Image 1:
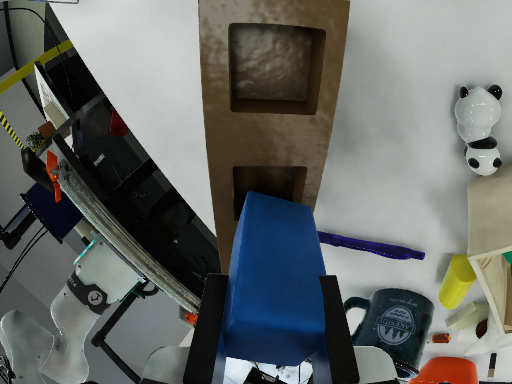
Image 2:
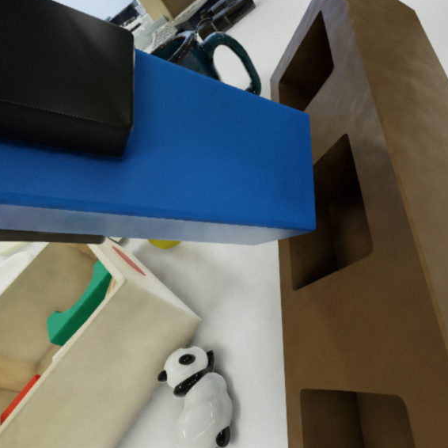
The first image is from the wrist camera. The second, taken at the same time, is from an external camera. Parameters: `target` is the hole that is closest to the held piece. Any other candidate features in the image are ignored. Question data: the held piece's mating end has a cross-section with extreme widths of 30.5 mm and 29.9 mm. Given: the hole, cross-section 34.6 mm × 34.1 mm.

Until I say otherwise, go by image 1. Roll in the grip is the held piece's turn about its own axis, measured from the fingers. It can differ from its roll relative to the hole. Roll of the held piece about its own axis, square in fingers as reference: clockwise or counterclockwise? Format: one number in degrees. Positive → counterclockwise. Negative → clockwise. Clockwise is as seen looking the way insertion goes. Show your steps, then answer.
Across its leading end, its midline runs from (239, 217) to (300, 231)
Square in the fingers, that would run from (238, 223) to (302, 225)
So it's rolled about 15° clockwise
Answer: -15
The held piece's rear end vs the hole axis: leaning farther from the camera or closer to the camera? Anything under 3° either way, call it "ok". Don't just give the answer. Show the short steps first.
Leading end at (271, 224)
50 mm back along its center line: (272, 321)
If it were straight, that would be at (284, 328)
The difference has a component of 7.0 px closer to the camera
At about 0.95 px/mm, that's 7.0 / 0.95 = 7.4 mm
Its rear end leans asin(7.4 / 50) = 9° that way, so its leading end points farther from the camera
Answer: closer
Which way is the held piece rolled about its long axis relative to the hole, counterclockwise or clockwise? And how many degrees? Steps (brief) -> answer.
Across its leading end, its midline runs from (239, 217) to (300, 231)
Matched to the hole, that would run from (238, 223) to (302, 225)
So it's rolled about 14° clockwise
Answer: 14° clockwise
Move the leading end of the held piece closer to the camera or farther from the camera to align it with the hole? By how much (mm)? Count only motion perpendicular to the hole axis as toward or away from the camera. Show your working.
Image 1: leading end at (271, 224), hole at (268, 196)
Image 2: leading end at (278, 185), hole at (318, 215)
Let g be the gap along the axis, d the offset away from image 1's camera, and s the offset to the right in image 1
s ≈ -0.5 mm
In image 1 it looks 13.3 mm out along the axis: 0.65 g + 0.76 d = 13.3
In image 2 it looks -5.8 mm across the axis (down is positive): -0.73 d + 0.68 s = -5.8
Solving: g = 11.7 mm, d = 7.5 mm
Answer: 7.5 mm closer
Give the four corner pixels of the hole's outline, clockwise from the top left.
(230, 166), (308, 165), (297, 220), (233, 221)
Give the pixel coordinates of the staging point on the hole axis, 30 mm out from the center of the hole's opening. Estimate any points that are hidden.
(275, 245)
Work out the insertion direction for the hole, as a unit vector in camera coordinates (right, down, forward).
[-0.06, -0.63, 0.77]
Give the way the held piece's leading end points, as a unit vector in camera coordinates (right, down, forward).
[0.04, -0.52, 0.85]
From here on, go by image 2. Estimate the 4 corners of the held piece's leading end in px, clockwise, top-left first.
(251, 154), (310, 109), (317, 231), (252, 247)
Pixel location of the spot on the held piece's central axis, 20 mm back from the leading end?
(208, 172)
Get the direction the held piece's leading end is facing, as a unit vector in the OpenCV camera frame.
[0.84, 0.10, 0.53]
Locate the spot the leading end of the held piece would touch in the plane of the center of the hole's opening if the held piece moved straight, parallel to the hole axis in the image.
(314, 194)
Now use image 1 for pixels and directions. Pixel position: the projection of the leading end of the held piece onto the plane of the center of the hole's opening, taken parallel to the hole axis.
(268, 207)
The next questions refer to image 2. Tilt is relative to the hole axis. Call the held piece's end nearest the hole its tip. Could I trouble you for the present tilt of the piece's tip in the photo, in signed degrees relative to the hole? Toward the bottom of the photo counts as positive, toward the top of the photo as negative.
-3°
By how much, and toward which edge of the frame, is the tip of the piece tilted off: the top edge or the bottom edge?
3° toward the top edge
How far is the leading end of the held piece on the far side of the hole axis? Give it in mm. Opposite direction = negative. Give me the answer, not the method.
5.0
